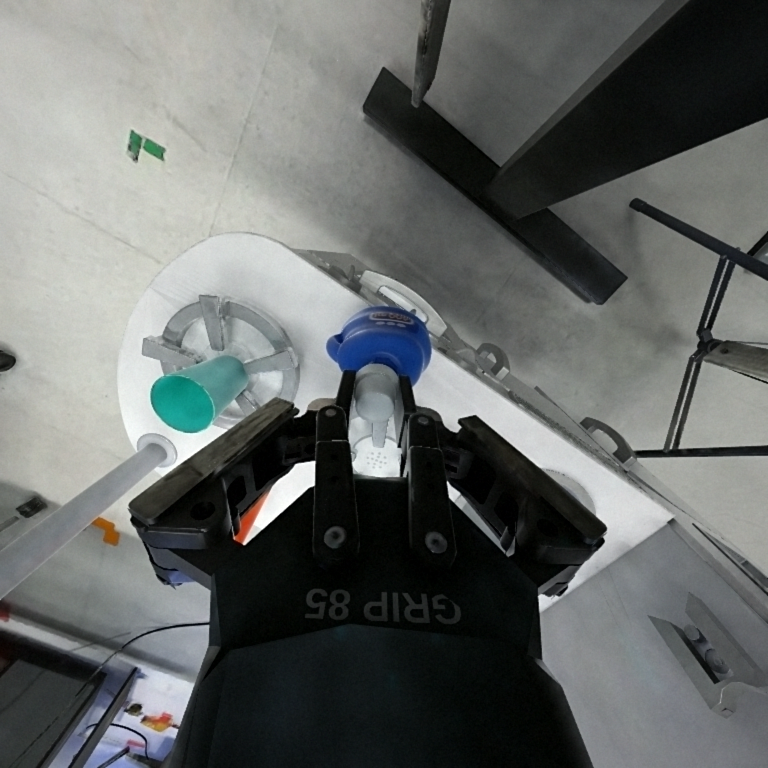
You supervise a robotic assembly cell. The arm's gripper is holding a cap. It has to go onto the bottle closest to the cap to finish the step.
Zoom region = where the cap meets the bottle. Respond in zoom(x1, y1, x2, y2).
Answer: zoom(320, 320, 420, 420)
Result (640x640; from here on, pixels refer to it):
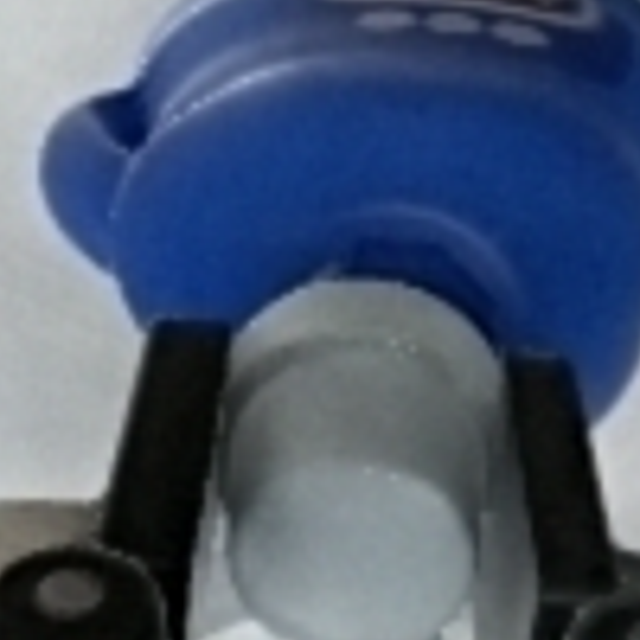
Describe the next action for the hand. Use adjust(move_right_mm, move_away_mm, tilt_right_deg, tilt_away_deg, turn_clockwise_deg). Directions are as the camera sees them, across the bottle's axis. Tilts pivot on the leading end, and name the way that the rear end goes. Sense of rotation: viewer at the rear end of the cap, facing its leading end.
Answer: adjust(1.8, -0.7, -4, -9, 0)
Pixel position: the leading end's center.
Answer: (361, 404)
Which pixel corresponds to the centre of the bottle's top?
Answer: (390, 364)
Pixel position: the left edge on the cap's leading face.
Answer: (217, 380)
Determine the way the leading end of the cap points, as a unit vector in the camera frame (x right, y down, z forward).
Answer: [0.02, -0.53, 0.85]
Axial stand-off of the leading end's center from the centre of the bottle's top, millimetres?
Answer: 9.1 mm
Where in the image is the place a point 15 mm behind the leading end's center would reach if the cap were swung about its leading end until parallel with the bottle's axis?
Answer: (346, 474)
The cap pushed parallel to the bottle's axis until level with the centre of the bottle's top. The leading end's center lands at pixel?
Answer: (369, 367)
